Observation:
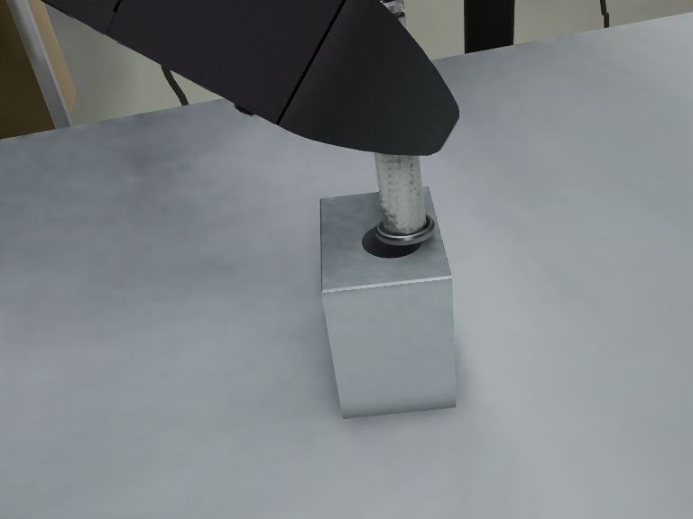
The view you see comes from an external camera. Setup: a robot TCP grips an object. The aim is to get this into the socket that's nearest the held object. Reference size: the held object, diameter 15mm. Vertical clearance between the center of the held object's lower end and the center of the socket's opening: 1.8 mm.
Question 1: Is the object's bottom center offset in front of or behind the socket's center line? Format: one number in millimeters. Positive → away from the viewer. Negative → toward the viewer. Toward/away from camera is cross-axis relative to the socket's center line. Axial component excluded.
0.5

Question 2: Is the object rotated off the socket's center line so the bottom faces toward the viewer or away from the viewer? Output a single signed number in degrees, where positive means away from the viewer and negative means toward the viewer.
-6.1

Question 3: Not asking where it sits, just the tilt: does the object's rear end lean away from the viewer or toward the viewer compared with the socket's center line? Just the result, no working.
away
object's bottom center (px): (405, 231)
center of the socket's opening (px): (392, 239)
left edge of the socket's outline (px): (361, 242)
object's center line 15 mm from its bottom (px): (399, 177)
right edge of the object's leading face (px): (435, 228)
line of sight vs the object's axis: 61.7 degrees
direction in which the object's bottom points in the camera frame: [0.14, 0.86, 0.50]
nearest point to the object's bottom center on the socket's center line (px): (392, 234)
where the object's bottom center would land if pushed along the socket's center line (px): (405, 237)
